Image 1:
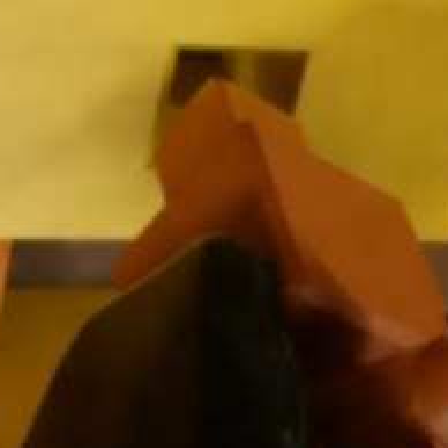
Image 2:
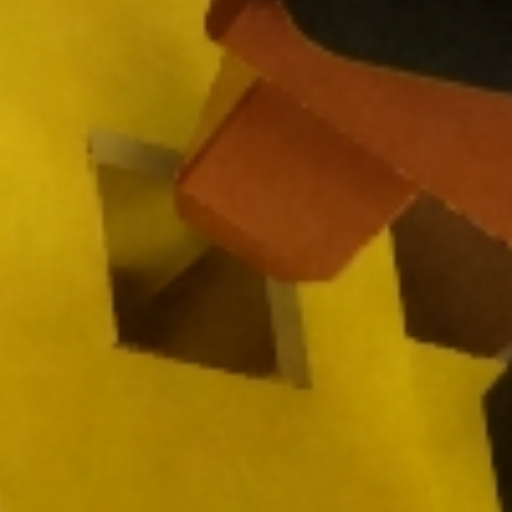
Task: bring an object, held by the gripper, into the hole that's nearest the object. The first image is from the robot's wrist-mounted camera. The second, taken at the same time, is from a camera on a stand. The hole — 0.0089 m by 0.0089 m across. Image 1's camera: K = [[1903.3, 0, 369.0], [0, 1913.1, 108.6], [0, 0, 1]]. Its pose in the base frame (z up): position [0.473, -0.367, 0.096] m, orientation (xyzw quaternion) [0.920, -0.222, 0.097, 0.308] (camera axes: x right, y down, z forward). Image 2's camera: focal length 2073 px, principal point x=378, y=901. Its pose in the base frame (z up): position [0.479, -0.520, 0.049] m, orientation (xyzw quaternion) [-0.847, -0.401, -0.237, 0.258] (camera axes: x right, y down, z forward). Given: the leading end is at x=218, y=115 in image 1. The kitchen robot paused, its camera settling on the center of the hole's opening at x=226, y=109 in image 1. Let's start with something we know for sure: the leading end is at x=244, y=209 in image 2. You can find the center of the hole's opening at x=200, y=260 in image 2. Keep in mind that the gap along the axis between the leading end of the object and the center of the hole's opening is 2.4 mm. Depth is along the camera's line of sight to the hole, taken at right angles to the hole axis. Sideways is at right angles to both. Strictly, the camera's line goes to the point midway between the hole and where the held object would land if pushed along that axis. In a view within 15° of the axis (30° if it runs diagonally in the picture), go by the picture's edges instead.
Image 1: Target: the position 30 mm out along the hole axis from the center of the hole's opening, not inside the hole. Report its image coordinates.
x=350, y=364
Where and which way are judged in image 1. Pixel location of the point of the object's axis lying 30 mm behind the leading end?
x=315, y=411
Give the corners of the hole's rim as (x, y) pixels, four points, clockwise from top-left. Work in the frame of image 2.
x=96, y=138, x=273, y=189, x=300, y=377, x=121, y=337
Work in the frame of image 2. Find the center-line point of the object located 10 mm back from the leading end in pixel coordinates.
x=361, y=74
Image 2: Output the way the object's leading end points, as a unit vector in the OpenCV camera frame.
[-0.53, 0.28, 0.80]
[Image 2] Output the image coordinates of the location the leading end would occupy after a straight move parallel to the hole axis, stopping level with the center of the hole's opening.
x=214, y=235
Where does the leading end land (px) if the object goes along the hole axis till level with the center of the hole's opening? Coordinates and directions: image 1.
x=210, y=98
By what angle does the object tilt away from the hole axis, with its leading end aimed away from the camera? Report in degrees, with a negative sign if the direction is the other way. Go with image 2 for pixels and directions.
2
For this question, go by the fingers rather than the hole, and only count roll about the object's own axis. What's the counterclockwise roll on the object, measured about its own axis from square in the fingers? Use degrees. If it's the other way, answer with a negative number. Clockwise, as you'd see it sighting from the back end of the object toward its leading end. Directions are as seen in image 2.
-6
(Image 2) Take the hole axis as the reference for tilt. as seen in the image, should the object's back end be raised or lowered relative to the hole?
it should be lowered.
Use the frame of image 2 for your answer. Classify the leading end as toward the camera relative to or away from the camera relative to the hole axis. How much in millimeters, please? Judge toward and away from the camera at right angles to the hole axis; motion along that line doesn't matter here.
away, 1.7 mm
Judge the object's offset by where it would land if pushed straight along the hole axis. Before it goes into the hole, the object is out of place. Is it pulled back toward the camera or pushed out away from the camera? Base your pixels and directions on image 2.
Pushed out
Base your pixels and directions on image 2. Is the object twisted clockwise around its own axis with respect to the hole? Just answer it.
yes
